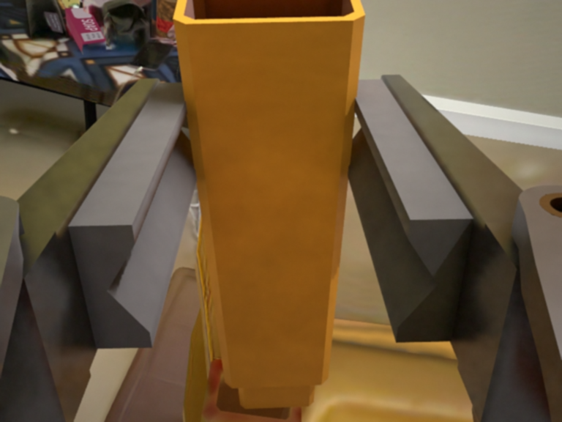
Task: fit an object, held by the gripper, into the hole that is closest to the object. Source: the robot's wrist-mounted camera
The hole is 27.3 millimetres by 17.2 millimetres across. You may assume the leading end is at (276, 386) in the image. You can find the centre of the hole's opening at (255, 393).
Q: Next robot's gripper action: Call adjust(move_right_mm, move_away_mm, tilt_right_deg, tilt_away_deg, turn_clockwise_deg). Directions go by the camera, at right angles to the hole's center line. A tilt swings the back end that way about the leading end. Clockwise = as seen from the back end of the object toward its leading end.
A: adjust(-6.6, -2.1, 9, 3, 6)
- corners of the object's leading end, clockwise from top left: (240, 368), (310, 365), (314, 406), (240, 409)
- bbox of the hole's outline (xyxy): [214, 367, 293, 421]
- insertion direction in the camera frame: [-0.16, 0.73, 0.66]
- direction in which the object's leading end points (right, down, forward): [0.00, 0.73, 0.68]
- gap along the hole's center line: 5 mm
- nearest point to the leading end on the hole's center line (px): (257, 386)
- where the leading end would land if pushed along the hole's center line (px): (274, 393)
